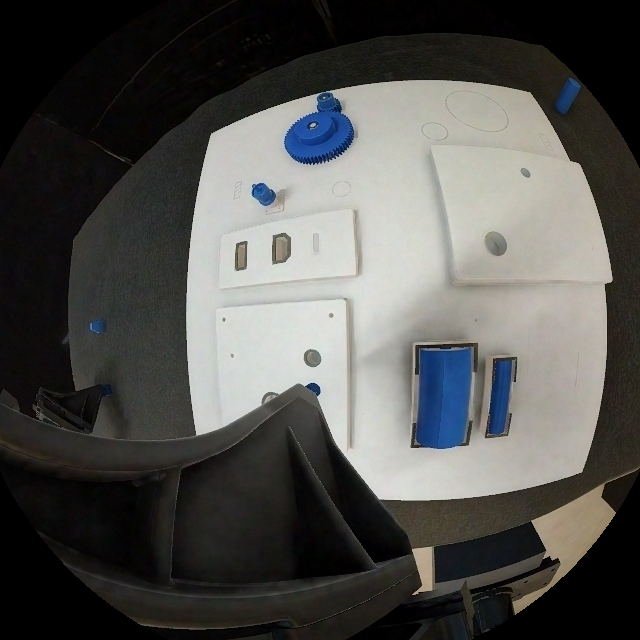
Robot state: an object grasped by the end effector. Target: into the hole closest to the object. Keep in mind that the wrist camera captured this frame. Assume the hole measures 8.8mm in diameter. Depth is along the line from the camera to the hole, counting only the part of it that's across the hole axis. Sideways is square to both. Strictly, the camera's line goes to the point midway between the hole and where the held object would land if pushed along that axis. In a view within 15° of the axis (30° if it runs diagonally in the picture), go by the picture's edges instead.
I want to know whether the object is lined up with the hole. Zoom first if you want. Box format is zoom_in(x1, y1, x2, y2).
zoom_in(300, 310, 400, 410)
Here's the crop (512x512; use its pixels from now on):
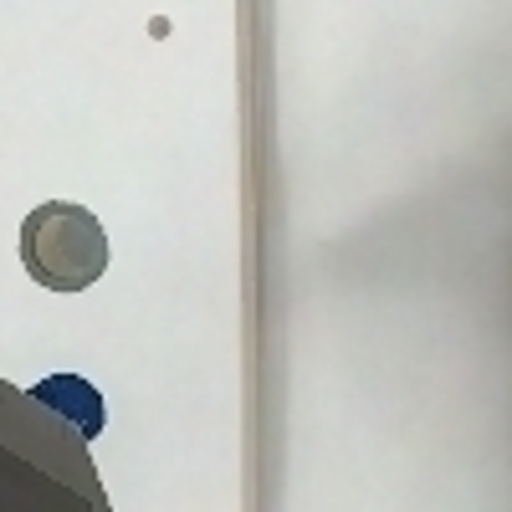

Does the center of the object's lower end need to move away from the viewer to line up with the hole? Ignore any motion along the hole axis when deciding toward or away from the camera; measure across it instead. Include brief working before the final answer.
Leading end at (69, 409), hole at (62, 247)
Gap along the axis ≈ 36.1 mm
Pushed straight in, it lands at (161, 340)
Its miss has a component of 42.2 px toward the viewer
Scale that way ≈ 7.12 px/mm
Offset = 42.2 / 7.12 = 5.9 mm
So: yes

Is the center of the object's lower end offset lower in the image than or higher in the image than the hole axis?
lower

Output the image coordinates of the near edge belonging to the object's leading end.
(102, 392)

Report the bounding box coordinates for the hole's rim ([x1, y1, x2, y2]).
[31, 214, 94, 279]

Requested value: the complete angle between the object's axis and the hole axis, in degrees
1 degree
